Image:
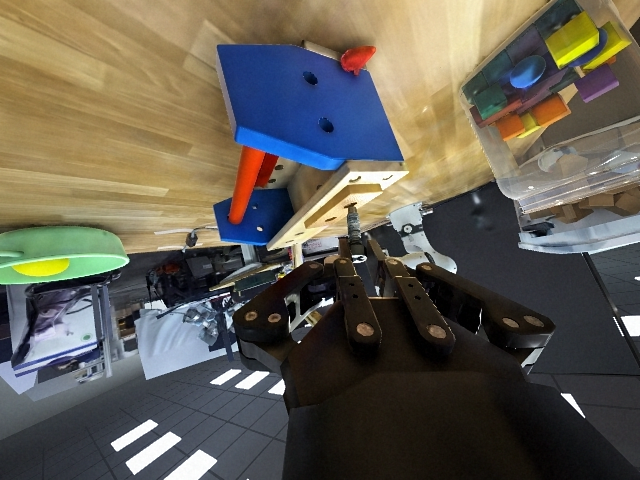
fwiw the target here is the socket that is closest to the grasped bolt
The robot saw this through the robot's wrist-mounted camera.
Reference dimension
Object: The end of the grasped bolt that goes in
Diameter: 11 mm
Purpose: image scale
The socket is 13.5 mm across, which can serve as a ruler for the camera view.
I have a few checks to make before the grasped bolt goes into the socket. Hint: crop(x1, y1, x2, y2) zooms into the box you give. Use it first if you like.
crop(290, 160, 390, 260)
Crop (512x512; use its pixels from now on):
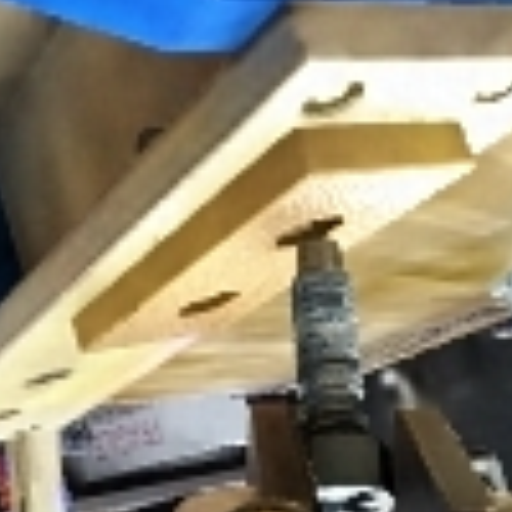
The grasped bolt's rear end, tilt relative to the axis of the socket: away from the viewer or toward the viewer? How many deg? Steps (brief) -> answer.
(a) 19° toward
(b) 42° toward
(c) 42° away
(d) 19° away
If it were straight, the grasped bolt would be seen about 76° from end-on
It's seen about 57° from end-on
Its rear end leans 76 - 57 = 19° toward the viewer, so its leading end points away from the viewer
=> a
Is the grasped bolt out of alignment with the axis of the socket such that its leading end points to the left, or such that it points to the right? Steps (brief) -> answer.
Leading end at [318, 248]
50 mm back along its center line: [340, 502]
If it were straight, that would be at [406, 506]
The difference has a component of 58.8 px to the left
At about 5.92 px/mm, that's 58.8 / 5.92 = 9.9 mm
Its rear end leans asin(9.9 / 50) = 11° that way, so its leading end points to the right
=> Right
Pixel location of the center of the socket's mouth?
[309, 233]
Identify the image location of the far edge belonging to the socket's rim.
[312, 241]
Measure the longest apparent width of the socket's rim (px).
74
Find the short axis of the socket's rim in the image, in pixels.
19
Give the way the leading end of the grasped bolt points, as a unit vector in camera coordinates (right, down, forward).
[-0.01, -0.91, 0.42]
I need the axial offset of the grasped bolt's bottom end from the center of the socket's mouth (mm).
3.1
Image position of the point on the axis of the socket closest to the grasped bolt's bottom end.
[314, 248]
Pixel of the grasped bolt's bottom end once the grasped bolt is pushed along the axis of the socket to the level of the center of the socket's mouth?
[312, 232]
